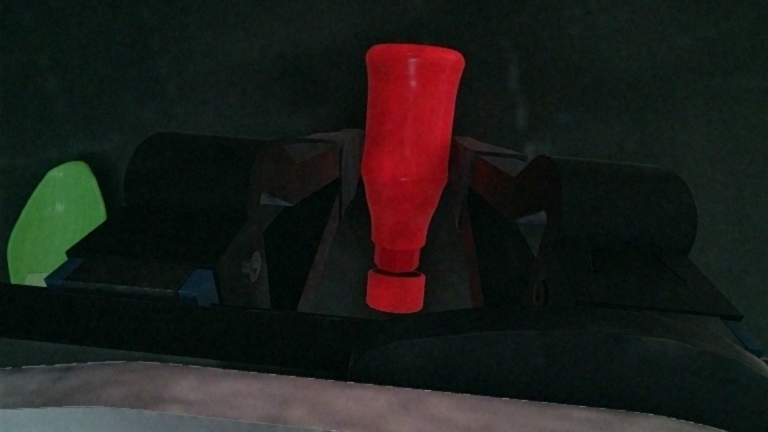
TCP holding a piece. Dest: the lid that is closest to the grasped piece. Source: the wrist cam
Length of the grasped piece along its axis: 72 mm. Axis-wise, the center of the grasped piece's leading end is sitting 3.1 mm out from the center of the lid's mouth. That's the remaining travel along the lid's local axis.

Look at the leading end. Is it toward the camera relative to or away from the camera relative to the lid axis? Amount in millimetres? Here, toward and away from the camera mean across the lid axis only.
Can't tell exactly from this view: probably between 2.0 mm toward and 8.0 mm away. A closer look or another angle would help.
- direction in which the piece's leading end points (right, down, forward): [-0.08, 0.95, 0.29]
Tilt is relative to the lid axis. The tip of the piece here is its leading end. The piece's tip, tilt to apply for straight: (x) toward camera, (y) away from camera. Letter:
x
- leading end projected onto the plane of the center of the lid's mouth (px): [395, 272]
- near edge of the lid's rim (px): [396, 276]
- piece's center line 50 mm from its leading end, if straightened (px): [407, 123]
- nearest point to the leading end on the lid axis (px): [397, 263]
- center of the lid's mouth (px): [396, 272]
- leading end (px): [396, 263]
